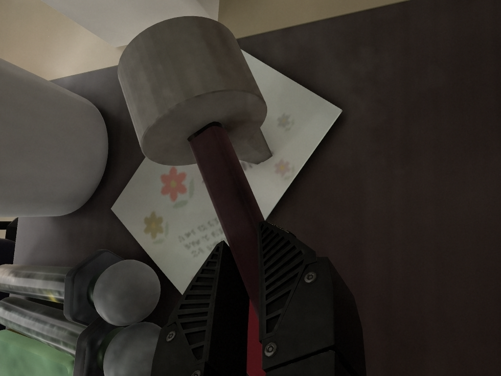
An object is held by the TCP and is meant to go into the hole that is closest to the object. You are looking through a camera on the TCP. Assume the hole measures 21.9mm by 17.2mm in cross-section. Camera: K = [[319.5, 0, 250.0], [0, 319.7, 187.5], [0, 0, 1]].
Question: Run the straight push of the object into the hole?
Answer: No. Twist the object 5 degrees clockwise, as seen from its tail end. Then slide it straight in.

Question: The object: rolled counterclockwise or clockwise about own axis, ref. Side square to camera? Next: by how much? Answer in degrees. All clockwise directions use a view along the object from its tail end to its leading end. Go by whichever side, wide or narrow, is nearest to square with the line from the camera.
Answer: 29 degrees counterclockwise

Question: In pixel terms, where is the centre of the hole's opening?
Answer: (207, 133)

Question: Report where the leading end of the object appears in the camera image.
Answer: (207, 137)

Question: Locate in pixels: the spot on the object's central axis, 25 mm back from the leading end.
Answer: (223, 174)

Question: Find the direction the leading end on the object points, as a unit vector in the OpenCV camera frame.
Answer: [-0.38, -0.89, 0.25]

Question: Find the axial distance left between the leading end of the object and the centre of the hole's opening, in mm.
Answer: 2

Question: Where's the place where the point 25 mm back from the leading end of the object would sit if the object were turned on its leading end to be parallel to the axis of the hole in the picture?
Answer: (222, 174)

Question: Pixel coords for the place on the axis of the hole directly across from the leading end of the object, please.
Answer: (208, 137)

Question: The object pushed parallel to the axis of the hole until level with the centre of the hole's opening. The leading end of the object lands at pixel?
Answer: (206, 133)
